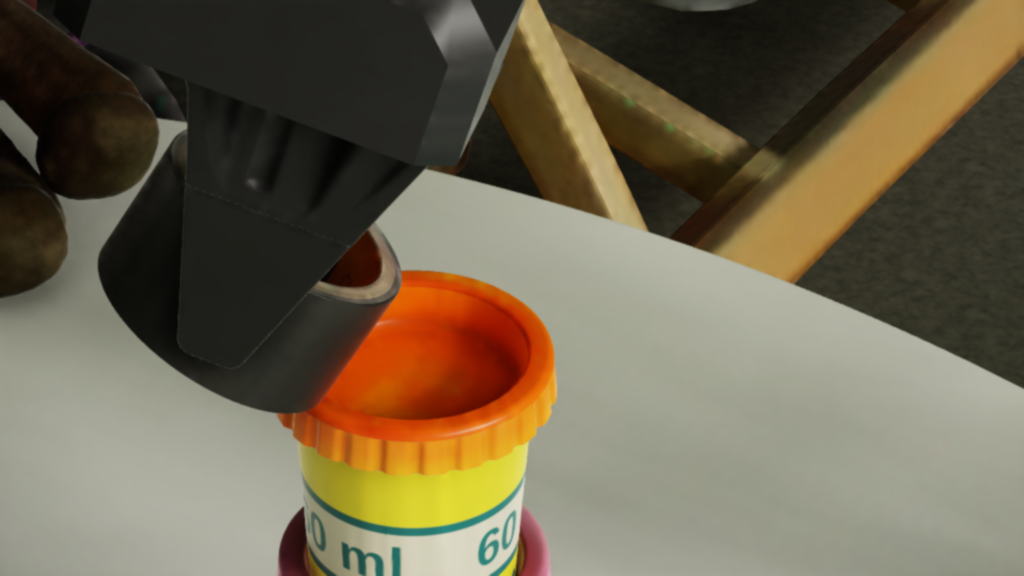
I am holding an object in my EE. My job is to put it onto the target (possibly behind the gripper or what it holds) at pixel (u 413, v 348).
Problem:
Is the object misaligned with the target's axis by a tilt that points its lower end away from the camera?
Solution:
No

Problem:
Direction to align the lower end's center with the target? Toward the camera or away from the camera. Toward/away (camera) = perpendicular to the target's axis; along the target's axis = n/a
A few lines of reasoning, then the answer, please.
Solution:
Lower end at [212, 324], target at [413, 348]
Gap along the axis ≈ 12.4 mm
Pushed straight on, it lands at [214, 381]
Its miss has a component of 30.6 px toward the camera
Scale that way ≈ 3.4 px/mm
Offset = 30.6 / 3.4 = 9.0 mm
Answer: Away

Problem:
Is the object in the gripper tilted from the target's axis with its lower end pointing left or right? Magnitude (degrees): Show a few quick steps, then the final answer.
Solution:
Lower end at [212, 324]
10 mm back along its center line: [242, 280]
If it were straight, that would be at [210, 276]
The difference has a component of 31.0 px right
At about 5.86 px/mm, that's 31.0 / 5.86 = 5.3 mm
Its rear end leans asin(5.3 / 10) = 32° that way, so its lower end points left
Answer: Left, 32 degrees

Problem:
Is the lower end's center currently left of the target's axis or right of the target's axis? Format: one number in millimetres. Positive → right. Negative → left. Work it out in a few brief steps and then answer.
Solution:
Lower end at [212, 324], target at [413, 348]
Gap along the axis ≈ 12.4 mm
Pushed straight on, it lands at [214, 381]
Its miss has a component of 199.8 px left
Scale that way ≈ 5.71 px/mm
Offset = 199.8 / 5.71 = 35.0 mm
Answer: -35.0
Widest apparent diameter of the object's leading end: 268 px
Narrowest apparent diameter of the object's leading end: 118 px
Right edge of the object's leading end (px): [328, 384]
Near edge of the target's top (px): [417, 434]
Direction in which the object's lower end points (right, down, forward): [-0.54, 0.75, 0.39]
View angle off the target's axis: 54 degrees
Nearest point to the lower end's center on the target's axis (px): [414, 291]
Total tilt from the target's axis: 32 degrees
